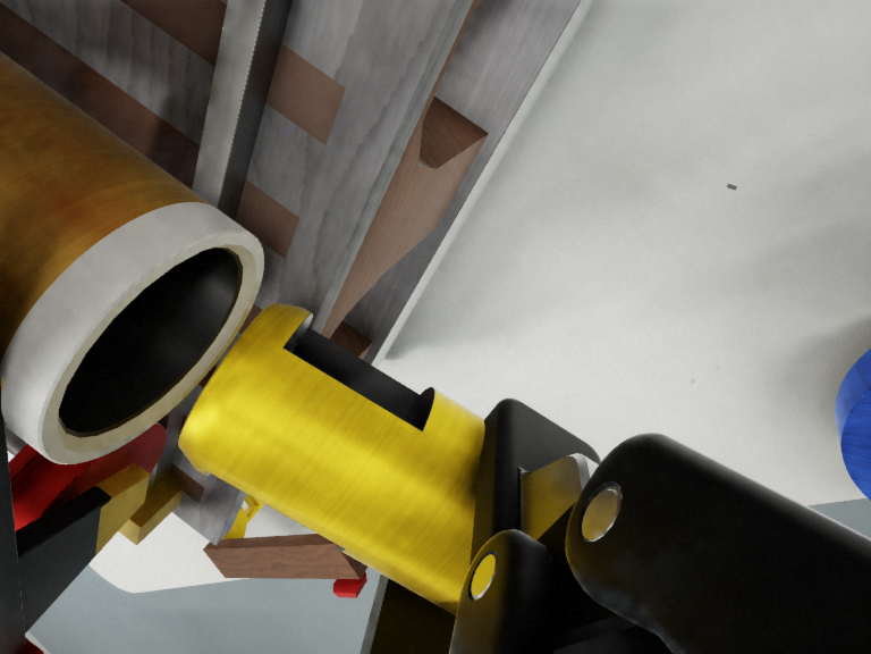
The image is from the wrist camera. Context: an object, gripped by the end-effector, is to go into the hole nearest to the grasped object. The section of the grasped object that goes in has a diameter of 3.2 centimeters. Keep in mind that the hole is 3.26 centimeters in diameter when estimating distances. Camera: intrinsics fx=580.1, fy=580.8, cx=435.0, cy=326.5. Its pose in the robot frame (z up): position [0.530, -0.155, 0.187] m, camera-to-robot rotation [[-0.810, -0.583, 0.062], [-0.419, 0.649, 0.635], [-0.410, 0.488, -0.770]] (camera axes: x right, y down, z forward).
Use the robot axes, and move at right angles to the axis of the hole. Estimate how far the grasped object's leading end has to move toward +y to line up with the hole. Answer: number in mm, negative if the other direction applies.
-10.9

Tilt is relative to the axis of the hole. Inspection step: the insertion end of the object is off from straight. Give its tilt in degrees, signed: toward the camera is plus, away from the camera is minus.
8.2°

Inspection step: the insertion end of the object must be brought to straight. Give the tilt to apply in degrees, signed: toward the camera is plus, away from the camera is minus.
-8.2°

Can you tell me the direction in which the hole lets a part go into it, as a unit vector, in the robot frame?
[1.00, 0.00, 0.02]

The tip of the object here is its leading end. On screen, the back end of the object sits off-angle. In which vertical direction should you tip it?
Down

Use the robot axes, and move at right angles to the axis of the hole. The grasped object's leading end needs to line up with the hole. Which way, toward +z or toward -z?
+z

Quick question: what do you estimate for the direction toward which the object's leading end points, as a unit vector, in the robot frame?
[0.98, -0.06, 0.18]

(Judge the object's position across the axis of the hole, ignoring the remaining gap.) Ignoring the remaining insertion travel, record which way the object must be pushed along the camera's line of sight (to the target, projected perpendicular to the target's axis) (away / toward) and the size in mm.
Toward, 15.0 mm
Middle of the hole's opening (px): (167, 348)
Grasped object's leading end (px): (229, 372)
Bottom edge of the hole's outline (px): (79, 448)
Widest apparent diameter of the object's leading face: 180 px
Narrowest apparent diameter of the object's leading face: 24 px
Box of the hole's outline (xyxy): [61, 248, 248, 448]
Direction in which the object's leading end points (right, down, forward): [-0.84, -0.53, -0.12]
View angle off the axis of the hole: 68.4°
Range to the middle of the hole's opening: 9.3 cm
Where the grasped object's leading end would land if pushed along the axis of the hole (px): (206, 355)
